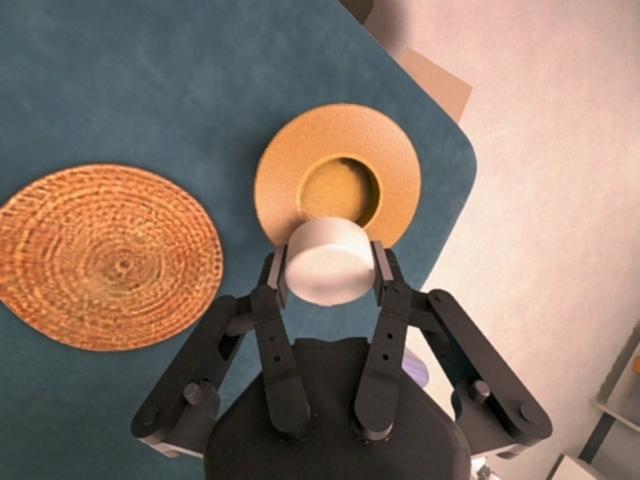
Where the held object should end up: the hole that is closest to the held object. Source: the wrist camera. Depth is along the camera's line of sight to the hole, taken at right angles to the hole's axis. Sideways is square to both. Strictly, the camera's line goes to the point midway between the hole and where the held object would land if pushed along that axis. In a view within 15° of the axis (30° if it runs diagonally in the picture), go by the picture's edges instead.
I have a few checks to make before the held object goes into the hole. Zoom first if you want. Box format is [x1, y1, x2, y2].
[180, 100, 450, 370]
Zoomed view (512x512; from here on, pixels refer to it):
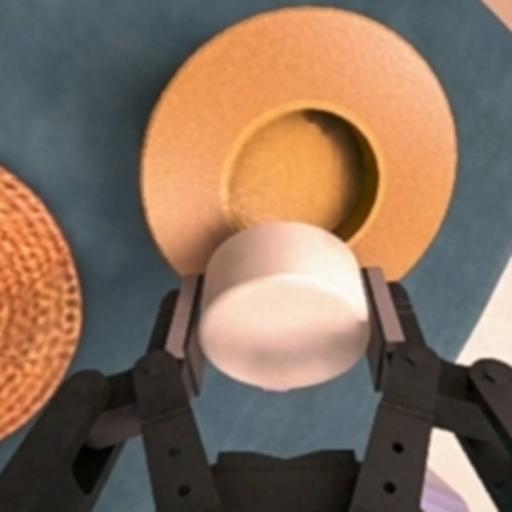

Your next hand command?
Swing the held object's back end 14 degrees right and 11 degrees closer to the camera, pivoting on its leading end. Move the held object 22.2 mm right and 22.0 mm closer to the camera. Then push it straight in.

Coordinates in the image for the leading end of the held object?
(282, 282)

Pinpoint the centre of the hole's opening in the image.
(304, 189)

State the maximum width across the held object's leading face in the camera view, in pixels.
153

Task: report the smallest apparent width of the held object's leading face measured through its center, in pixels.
110

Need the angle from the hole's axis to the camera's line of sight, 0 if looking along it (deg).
21

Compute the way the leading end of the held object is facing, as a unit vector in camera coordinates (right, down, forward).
[0.01, -0.67, 0.75]

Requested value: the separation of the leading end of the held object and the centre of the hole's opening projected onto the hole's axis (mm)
14.6

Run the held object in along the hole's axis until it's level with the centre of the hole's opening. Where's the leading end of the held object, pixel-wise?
(275, 264)

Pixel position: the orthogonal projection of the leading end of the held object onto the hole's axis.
(314, 202)

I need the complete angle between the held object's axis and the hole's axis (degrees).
18
